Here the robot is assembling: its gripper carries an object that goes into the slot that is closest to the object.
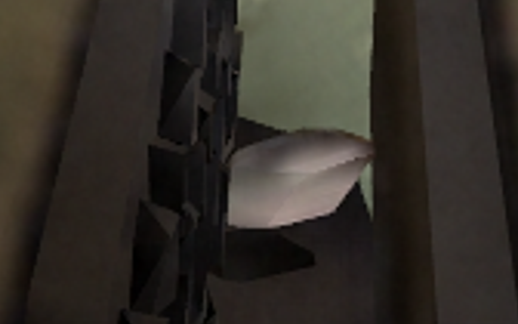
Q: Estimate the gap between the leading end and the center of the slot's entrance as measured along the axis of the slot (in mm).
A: 0.7 mm
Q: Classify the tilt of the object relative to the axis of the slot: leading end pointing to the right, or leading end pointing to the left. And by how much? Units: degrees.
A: right, 6 degrees
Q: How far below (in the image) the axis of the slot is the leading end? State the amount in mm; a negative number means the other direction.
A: -2.3
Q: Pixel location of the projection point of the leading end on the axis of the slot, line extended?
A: (245, 251)
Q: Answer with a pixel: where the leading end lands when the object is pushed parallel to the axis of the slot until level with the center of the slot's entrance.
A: (263, 216)
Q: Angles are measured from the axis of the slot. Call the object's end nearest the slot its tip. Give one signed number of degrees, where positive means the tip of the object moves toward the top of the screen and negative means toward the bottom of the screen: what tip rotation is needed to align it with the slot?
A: -8
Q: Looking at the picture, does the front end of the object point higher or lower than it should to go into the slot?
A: higher
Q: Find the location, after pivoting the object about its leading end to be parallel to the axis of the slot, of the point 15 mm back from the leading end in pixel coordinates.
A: (338, 112)
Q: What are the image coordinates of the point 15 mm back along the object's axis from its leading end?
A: (306, 152)
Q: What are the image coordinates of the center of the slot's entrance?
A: (242, 255)
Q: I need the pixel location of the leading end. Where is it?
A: (266, 213)
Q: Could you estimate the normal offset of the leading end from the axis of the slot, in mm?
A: 2.6 mm
